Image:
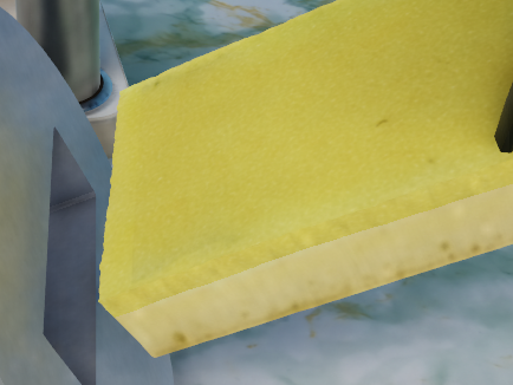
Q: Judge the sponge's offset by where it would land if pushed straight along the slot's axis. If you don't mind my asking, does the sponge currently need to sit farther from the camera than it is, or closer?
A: farther
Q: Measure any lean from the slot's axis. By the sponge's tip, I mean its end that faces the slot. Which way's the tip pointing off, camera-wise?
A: Away from the camera.
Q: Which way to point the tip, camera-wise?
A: Toward the camera.
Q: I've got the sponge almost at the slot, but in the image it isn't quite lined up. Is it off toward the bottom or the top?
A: top
